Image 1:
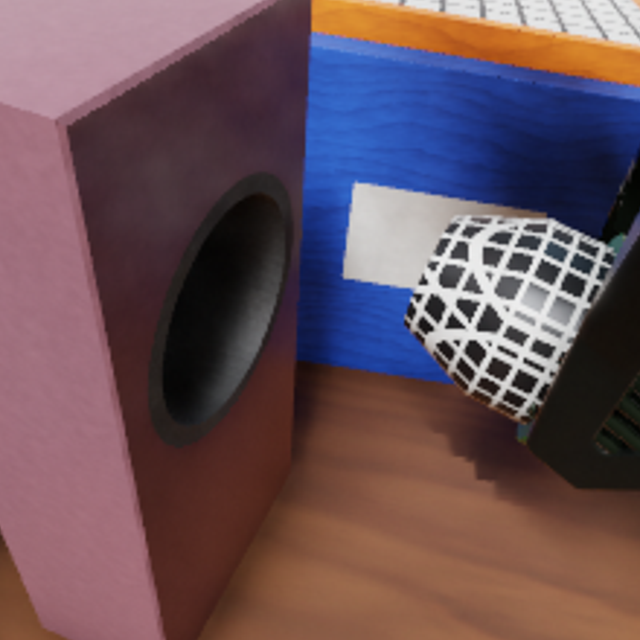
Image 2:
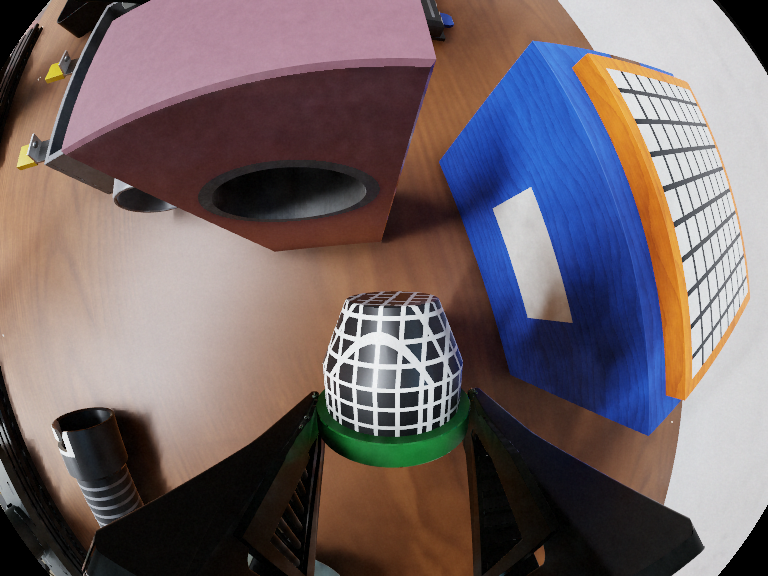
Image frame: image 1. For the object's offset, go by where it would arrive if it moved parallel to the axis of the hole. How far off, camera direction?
18.7 mm too far from the camera.
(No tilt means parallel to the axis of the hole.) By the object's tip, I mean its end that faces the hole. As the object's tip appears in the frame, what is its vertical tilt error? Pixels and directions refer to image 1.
Tip tilted up
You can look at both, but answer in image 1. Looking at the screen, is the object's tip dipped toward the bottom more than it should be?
No
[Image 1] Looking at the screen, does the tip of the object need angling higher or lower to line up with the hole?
Lower
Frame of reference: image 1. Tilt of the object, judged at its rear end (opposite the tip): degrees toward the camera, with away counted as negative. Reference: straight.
-2.9°
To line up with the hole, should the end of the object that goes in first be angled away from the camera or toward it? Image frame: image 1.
away
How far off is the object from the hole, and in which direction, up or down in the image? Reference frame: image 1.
19.1 mm up
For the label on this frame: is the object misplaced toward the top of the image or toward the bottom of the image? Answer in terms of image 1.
Top
